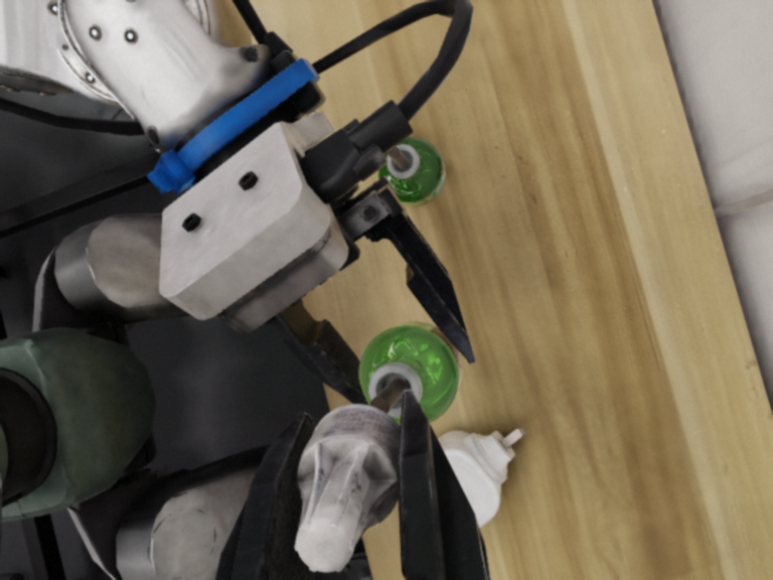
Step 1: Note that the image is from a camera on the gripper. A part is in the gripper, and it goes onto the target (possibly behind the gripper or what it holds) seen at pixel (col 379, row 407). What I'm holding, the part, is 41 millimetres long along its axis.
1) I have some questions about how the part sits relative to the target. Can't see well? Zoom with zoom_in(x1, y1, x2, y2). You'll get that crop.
zoom_in(290, 390, 440, 540)
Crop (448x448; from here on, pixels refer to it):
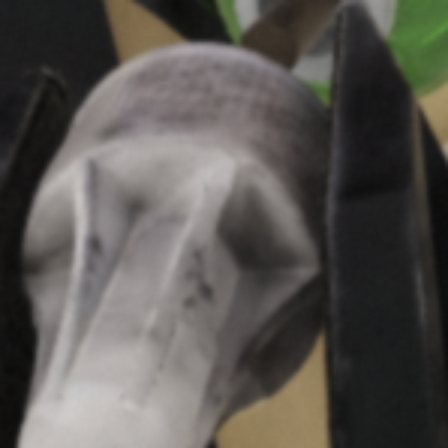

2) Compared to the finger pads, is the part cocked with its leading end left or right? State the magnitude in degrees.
right, 1°

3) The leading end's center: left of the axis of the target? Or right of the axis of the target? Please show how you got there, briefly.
Leading end at [208, 181], target at [267, 51]
Gap along the axis ≈ 29.2 mm
Pushed straight on, it lands at [280, 91]
Its miss has a component of 12.4 px right
Scale that way ≈ 8.48 px/mm
Offset = 12.4 / 8.48 = 1.5 mm
Final answer: right

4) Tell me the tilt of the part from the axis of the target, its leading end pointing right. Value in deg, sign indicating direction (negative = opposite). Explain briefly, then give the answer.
Leading end at [208, 181]
30 mm back along its center line: [135, 376]
If it were straight, that would be at [95, 325]
The difference has a component of 38.5 px right
At about 12.79 px/mm, that's 38.5 / 12.79 = 3.0 mm
Its back end leans asin(3.0 / 30) = 6° that way, so its leading end points left
Final answer: -6

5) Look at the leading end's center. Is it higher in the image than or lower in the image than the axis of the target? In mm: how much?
lower, 4.5 mm

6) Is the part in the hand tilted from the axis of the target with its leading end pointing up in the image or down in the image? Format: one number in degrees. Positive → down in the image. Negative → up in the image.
-7

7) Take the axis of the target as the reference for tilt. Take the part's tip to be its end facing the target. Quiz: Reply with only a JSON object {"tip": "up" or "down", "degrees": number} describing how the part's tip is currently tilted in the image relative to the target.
{"tip": "up", "degrees": 7}
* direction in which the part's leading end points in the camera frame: [0.13, -0.16, 0.98]
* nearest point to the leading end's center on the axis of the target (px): [193, 133]
